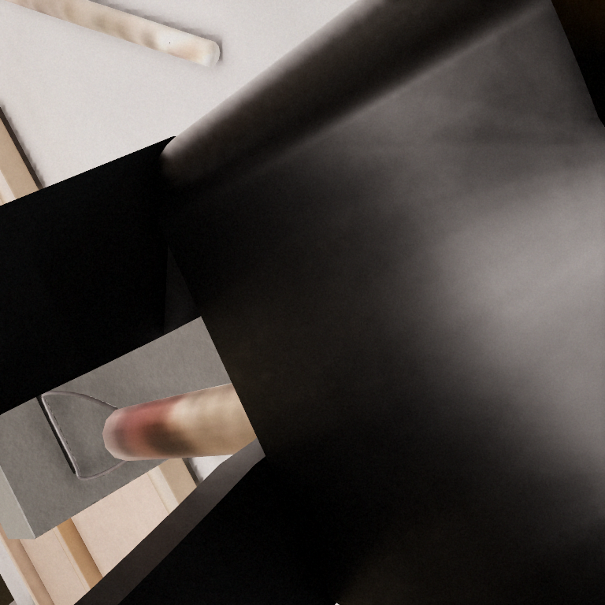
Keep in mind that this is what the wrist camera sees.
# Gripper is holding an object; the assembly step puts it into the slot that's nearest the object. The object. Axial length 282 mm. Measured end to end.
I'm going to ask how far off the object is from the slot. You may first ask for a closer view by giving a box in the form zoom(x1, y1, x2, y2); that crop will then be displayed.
zoom(20, 275, 350, 605)
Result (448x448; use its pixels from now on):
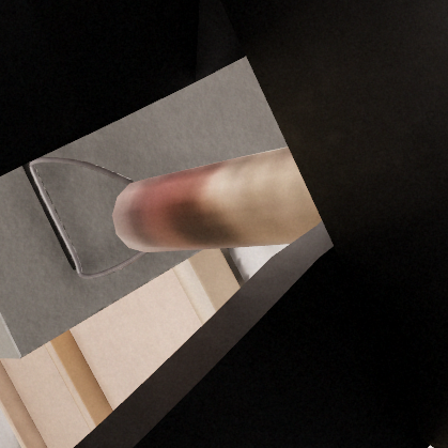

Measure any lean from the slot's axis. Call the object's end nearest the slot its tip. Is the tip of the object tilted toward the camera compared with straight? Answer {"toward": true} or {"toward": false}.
{"toward": true}

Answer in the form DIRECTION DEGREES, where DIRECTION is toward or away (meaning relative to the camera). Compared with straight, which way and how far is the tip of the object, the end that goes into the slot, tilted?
toward 5

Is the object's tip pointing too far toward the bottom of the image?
No
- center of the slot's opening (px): [49, 208]
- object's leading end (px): [55, 220]
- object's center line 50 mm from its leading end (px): [138, 207]
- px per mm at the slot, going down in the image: 3.6
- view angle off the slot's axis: 16°
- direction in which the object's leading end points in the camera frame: [-0.66, 0.21, 0.72]
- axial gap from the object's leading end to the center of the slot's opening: 2.7 mm
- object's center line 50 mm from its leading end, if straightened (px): [111, 195]
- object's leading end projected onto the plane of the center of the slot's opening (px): [52, 222]
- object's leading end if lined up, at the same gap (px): [52, 207]
